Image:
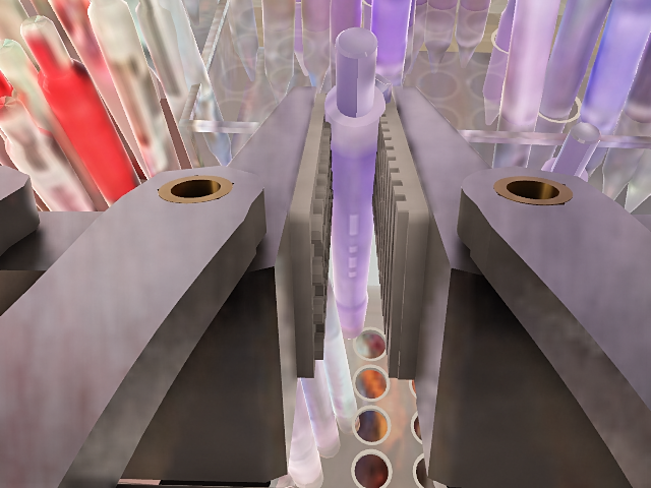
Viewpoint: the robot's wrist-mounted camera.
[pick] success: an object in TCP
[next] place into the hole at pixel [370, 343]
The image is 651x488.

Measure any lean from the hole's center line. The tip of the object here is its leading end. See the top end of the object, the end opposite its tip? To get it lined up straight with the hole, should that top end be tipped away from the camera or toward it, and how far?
Away from the camera, 6 degrees.
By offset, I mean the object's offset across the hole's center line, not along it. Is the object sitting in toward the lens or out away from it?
out
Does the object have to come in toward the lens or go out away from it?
in
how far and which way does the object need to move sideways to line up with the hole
8 mm right
